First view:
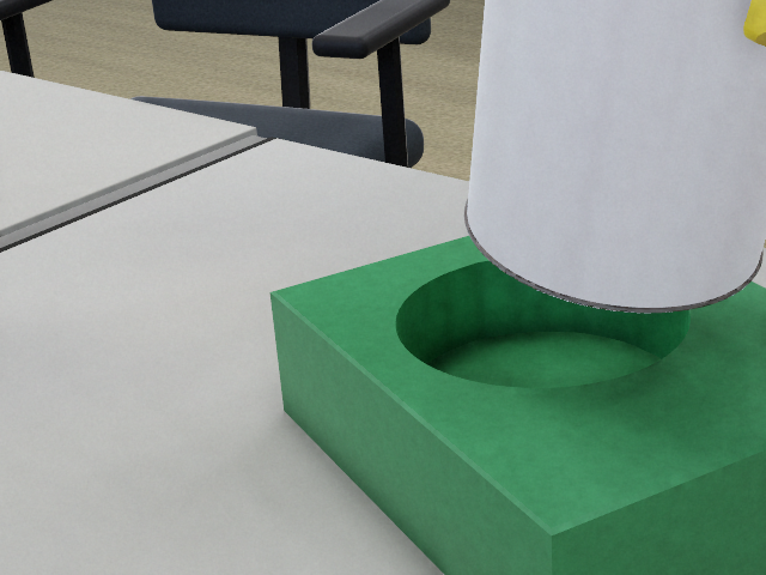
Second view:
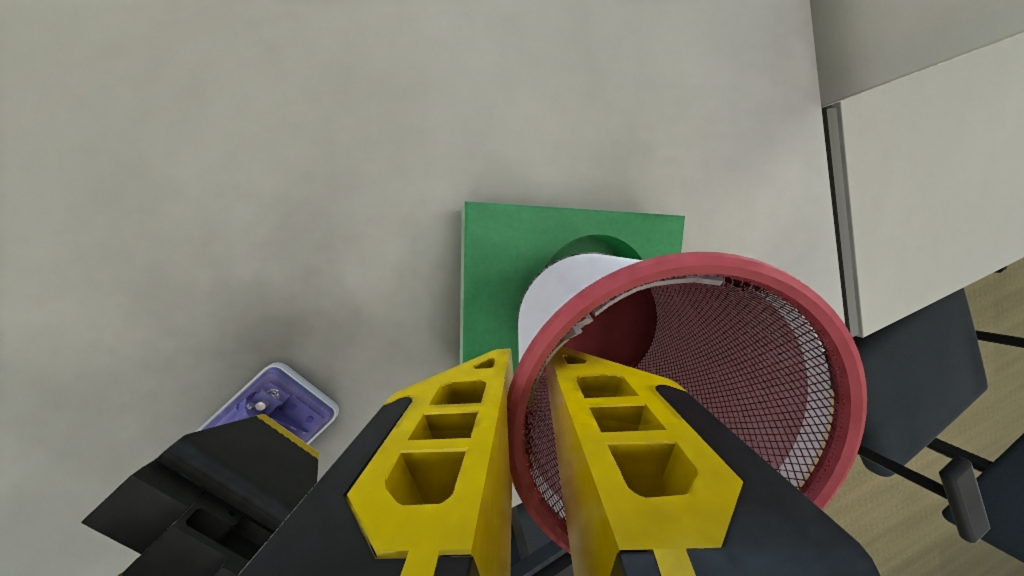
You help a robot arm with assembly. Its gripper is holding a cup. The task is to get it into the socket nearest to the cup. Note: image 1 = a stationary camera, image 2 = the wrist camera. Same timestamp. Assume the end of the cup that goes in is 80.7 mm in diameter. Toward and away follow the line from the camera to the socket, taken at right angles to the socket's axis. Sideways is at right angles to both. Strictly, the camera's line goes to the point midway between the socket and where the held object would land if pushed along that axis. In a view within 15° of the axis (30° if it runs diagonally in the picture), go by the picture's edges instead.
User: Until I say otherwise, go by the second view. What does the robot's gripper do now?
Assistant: Tilt the cup's rear end 7° toward the top of the picture and 9° away from the viewer, pivoting on its leading end. Move the cup 16 mm toward the top of the picture and 16 mm away from the viewer. Then push it straight in.
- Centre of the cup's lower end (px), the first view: (611, 232)
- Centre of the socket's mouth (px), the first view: (541, 314)
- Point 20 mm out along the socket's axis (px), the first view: (539, 251)
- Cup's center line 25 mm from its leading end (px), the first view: (626, 150)
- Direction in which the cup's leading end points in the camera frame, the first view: [-0.07, 0.83, 0.55]
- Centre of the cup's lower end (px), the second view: (586, 322)
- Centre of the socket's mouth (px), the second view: (596, 297)
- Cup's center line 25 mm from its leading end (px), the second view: (599, 337)
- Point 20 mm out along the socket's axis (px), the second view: (611, 303)
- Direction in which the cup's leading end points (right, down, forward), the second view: [-0.01, -0.18, 0.98]
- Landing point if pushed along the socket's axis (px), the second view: (566, 311)
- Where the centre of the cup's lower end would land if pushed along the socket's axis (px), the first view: (611, 333)
